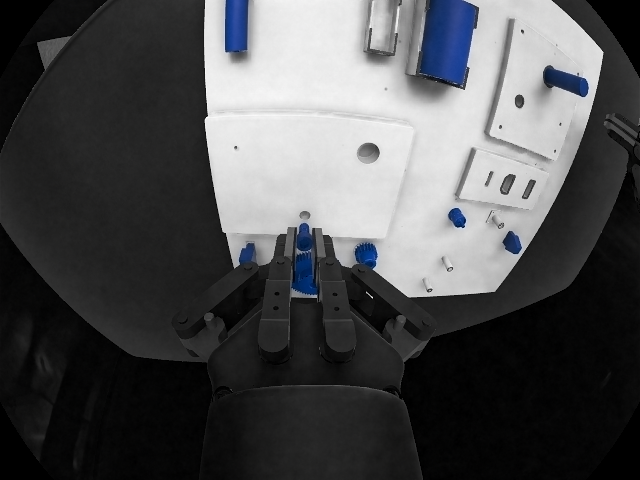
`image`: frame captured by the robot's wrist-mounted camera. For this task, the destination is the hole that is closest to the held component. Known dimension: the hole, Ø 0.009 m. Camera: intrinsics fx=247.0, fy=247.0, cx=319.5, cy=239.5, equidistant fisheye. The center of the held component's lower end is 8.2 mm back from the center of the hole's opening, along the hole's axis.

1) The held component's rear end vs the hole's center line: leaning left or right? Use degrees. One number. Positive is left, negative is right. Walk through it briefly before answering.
Leading end at (304, 227)
20 mm back along its center line: (304, 238)
If it were straight, that would be at (303, 243)
The difference has a component of 0.3 px right
At about 1.32 px/mm, that's 0.3 / 1.32 = 0.2 mm
Its rear end leans asin(0.2 / 20) = 1° that way, so its leading end points left
Final answer: -1
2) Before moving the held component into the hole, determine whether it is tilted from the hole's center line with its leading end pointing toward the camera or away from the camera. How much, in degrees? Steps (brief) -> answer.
If it were straight, the held component would be seen about 38° from end-on
It's seen about 25° from end-on
Its rear end leans 38 - 25 = 13° toward the camera, so its leading end points away from the camera
Final answer: Away, 13°
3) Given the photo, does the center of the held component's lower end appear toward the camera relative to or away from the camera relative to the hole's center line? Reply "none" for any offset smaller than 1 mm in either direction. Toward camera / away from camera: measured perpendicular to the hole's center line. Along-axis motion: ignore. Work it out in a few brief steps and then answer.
Leading end at (304, 227), hole at (304, 215)
Gap along the axis ≈ 8.2 mm
Pushed straight in, it lands at (304, 221)
Its miss has a component of 5.9 px away from the camera
Scale that way ≈ 0.96 px/mm
Offset = 5.9 / 0.96 = 6.1 mm
Final answer: Away
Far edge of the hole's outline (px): (304, 219)
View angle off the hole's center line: 35°
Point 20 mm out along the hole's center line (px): (304, 230)
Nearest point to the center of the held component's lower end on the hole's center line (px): (304, 221)
